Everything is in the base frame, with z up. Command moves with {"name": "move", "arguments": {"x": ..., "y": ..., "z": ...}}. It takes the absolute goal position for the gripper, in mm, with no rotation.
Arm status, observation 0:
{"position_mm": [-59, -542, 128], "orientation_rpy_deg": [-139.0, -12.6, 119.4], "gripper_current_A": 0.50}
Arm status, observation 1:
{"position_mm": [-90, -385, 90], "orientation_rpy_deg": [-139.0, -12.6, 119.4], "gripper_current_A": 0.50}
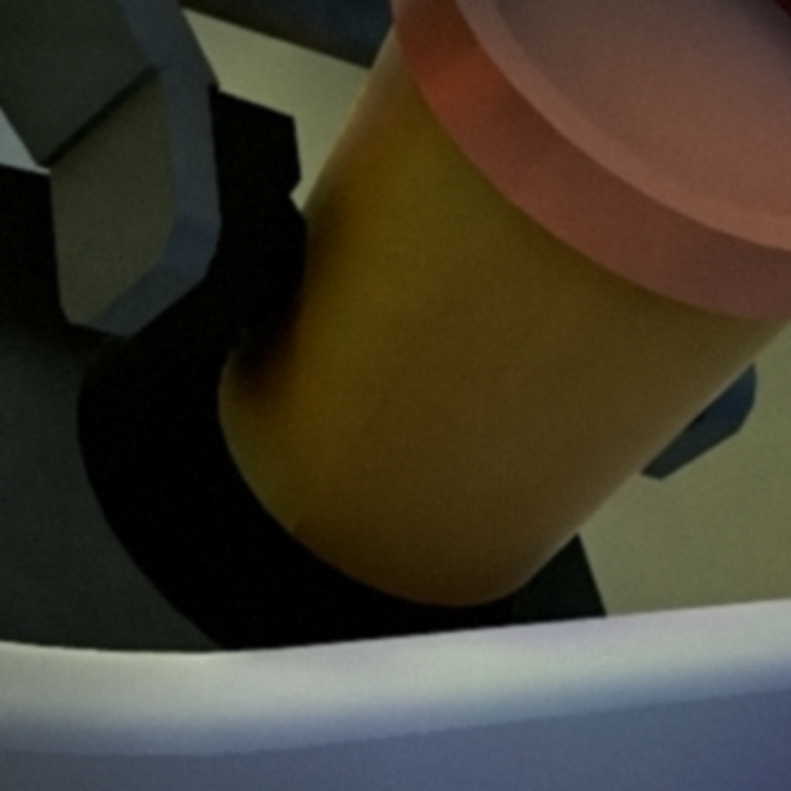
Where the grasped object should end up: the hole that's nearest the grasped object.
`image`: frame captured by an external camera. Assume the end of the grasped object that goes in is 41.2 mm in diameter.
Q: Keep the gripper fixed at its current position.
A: {"name": "move", "arguments": {"x": -90, "y": -385, "z": 90}}

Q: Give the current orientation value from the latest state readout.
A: [-139.0, -12.6, 119.4]

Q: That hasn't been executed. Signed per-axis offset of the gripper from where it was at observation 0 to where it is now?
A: [-31, 157, -38]
